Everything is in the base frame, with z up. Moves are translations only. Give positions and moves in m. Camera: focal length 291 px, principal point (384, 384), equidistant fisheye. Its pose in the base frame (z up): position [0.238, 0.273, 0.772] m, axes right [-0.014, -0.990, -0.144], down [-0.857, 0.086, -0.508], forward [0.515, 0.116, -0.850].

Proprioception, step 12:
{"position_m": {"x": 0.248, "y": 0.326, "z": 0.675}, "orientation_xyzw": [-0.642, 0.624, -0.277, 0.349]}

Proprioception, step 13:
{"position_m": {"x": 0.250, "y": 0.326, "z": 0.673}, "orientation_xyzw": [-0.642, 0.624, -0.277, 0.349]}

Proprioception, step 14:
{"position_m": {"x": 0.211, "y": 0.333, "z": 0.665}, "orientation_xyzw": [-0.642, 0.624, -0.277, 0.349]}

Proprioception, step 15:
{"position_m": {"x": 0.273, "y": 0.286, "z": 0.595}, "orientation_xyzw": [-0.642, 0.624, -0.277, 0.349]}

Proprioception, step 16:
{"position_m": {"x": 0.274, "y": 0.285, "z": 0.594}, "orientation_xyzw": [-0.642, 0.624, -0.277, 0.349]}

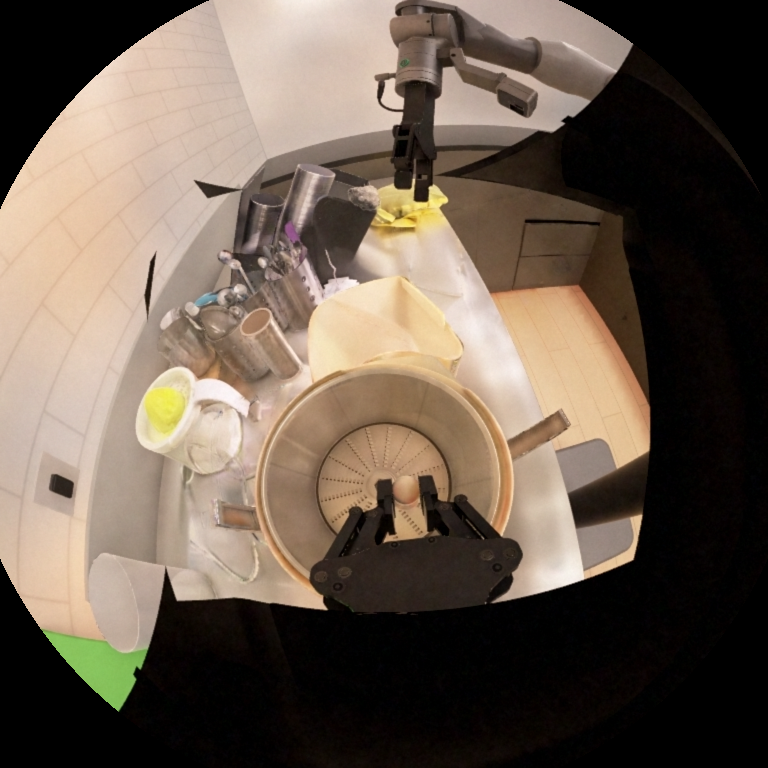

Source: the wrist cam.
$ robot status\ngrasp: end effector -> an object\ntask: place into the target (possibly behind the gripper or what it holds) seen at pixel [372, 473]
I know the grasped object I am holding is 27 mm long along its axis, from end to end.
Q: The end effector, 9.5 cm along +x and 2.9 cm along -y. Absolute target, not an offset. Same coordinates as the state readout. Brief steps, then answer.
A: Now at {"x": 0.274, "y": 0.285, "z": 0.594}
Move by {"x": 0.095, "y": -0.029, "z": 0.000}
x: 0.274 + 0.095 = 0.369
y: 0.285 - 0.029 = 0.256
z: 0.594 + 0.000 = 0.594
Answer: {"x": 0.369, "y": 0.256, "z": 0.594}
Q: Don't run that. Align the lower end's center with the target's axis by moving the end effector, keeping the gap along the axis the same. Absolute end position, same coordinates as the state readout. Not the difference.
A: {"x": 0.291, "y": 0.308, "z": 0.594}
